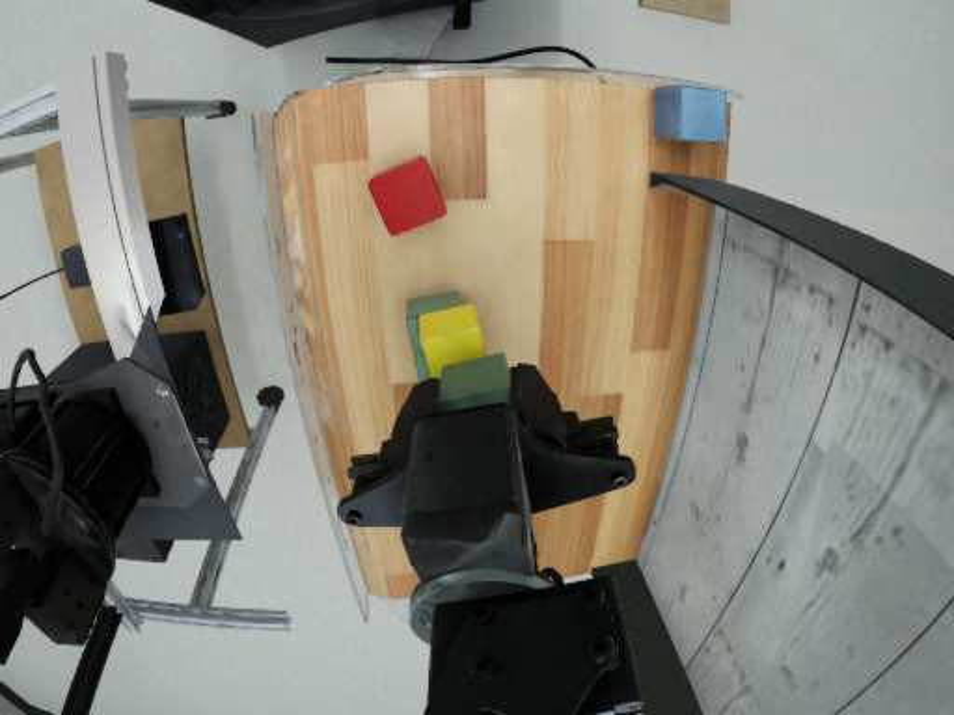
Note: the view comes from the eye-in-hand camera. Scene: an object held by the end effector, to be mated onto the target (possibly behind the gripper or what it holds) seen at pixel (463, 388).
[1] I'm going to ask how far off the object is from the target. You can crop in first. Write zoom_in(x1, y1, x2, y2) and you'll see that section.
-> zoom_in(370, 230, 590, 450)
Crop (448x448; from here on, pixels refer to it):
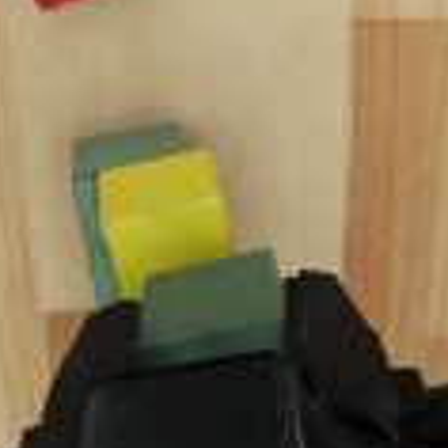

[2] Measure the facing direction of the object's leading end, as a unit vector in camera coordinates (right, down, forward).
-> [-0.01, -0.47, 0.88]

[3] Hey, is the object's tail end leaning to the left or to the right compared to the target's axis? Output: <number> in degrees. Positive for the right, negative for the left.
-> -6

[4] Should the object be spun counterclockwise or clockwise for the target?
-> Clockwise

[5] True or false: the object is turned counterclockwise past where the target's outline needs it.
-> True

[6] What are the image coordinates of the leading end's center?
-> [223, 315]

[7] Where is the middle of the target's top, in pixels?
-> [189, 321]

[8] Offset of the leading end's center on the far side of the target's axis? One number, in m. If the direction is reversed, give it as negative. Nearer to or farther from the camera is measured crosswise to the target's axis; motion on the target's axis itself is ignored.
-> -0.0046

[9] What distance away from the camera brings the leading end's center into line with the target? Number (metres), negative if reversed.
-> 0.0046

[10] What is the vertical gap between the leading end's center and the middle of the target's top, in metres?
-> 0.0081

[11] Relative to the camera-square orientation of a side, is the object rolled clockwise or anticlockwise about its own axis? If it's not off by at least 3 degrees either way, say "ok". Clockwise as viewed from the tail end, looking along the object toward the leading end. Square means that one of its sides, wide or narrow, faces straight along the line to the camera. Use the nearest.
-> Anticlockwise

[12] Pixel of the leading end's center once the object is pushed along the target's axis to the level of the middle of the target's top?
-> [219, 297]

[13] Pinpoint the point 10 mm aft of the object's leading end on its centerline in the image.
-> [224, 340]

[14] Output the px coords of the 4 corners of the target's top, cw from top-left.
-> [98, 221], [224, 192], [268, 408], [158, 433]

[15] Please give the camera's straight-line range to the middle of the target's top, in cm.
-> 22.9 cm
